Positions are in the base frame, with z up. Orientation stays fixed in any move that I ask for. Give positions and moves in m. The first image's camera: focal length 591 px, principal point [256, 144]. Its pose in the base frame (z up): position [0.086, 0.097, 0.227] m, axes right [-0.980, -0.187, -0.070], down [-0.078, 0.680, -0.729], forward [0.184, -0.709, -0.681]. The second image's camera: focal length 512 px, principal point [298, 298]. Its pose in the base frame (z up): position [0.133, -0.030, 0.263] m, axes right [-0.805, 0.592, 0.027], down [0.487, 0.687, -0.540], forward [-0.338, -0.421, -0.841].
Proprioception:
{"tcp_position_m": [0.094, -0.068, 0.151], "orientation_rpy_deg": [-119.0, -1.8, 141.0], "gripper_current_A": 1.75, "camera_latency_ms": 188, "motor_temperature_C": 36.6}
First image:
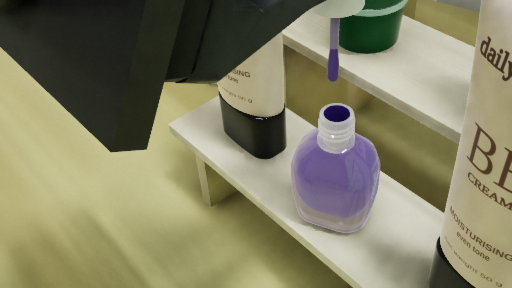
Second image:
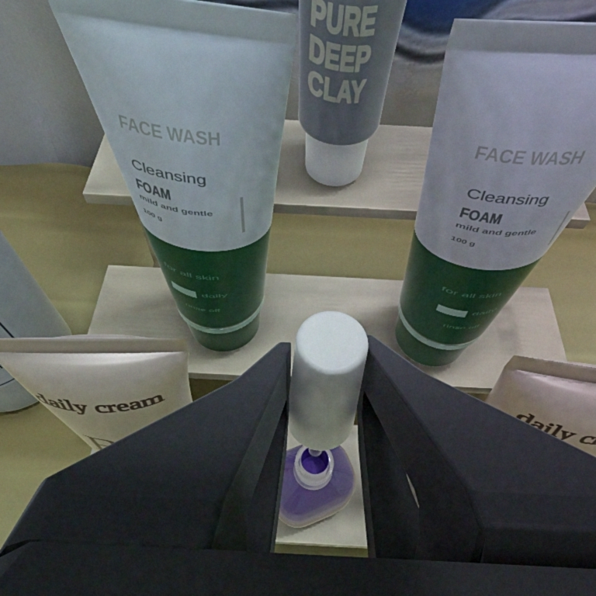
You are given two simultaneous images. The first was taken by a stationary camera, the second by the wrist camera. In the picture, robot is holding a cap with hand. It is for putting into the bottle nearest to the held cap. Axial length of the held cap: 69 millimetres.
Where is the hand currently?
[0.094, -0.068, 0.151]

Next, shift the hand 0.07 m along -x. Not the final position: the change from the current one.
[-0.070, 0.000, 0.000]

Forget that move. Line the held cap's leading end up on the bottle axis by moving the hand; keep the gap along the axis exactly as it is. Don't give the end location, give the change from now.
[-0.002, -0.001, 0.000]
